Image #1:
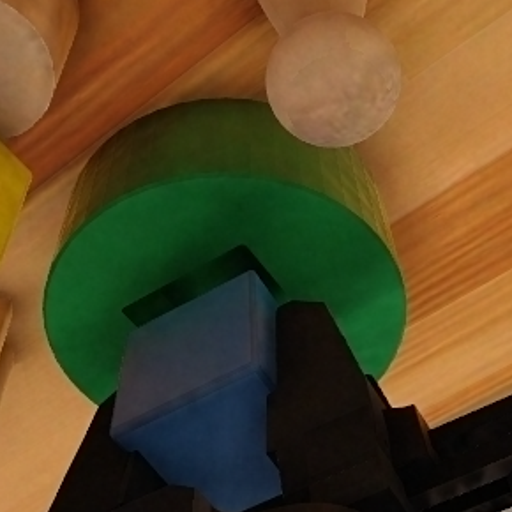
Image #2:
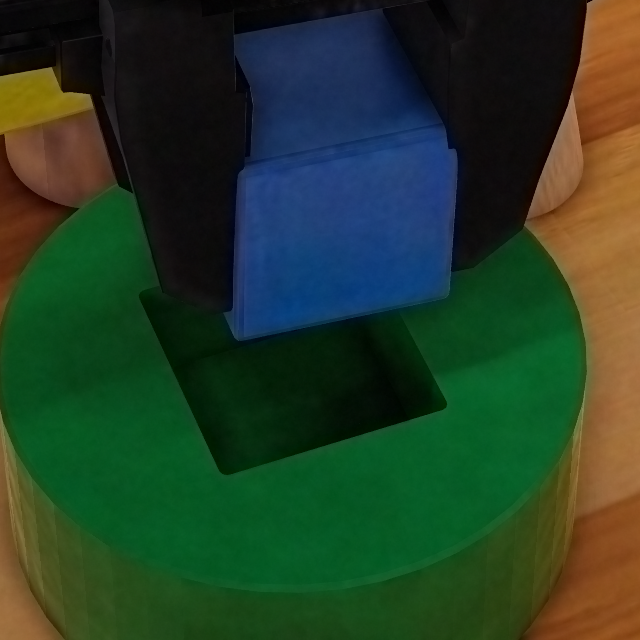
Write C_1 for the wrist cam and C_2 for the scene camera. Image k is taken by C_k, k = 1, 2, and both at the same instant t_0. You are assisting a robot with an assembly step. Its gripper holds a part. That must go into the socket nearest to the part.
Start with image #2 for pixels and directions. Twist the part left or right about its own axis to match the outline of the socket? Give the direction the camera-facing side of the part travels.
right
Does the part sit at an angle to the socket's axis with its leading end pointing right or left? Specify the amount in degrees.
left, 2°
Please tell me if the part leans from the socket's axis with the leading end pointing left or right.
left
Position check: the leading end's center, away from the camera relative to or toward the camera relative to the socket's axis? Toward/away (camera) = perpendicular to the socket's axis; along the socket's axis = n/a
away
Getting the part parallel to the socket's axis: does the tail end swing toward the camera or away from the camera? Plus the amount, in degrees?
toward, 6°
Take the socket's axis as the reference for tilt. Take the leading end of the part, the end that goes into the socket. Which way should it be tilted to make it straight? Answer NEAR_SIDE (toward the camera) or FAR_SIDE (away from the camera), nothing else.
FAR_SIDE
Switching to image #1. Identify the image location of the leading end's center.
[229, 354]
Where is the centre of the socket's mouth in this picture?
[226, 327]
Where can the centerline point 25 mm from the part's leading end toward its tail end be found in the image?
[229, 445]
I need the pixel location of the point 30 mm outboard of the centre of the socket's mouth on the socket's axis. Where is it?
[225, 436]
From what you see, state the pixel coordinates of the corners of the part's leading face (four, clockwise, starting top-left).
[124, 331], [252, 265], [330, 375], [209, 432]
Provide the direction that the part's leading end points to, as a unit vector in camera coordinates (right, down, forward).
[-0.04, -0.50, 0.87]
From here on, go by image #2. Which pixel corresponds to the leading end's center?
[306, 245]
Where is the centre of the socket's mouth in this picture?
[290, 349]
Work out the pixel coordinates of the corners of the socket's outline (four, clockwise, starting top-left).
[136, 292], [354, 229], [449, 407], [222, 477]
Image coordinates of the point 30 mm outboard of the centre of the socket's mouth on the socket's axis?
[288, 193]
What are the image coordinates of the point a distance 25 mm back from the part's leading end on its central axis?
[311, 96]
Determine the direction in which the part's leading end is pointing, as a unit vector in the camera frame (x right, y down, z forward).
[-0.02, 0.76, 0.65]
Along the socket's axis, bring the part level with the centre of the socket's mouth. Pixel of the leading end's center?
[307, 317]
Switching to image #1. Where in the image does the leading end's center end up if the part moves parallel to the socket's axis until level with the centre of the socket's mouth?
[230, 306]
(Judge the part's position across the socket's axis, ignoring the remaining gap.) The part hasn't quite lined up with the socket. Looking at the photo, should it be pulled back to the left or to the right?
It should be pulled back to the left.
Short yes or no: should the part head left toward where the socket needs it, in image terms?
Yes
